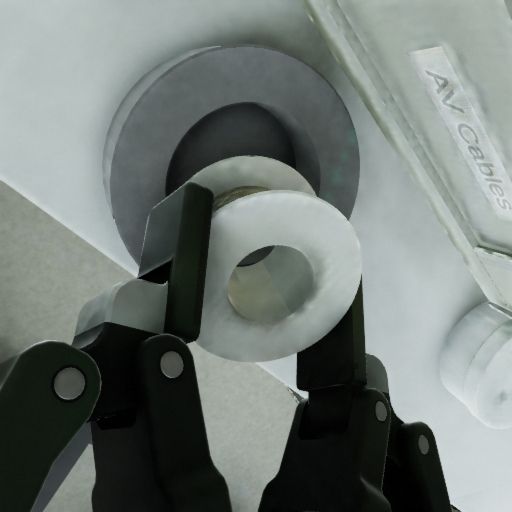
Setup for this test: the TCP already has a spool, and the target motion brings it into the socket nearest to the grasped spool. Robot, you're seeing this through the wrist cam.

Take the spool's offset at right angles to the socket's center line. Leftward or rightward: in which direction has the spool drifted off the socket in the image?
Leftward

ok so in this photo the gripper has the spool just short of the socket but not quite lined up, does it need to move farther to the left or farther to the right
farther to the right

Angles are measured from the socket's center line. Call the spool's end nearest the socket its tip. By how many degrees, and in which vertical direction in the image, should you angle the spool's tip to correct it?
6° down

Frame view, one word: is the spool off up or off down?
down

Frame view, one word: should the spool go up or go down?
up

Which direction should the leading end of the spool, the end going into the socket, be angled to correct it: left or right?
left
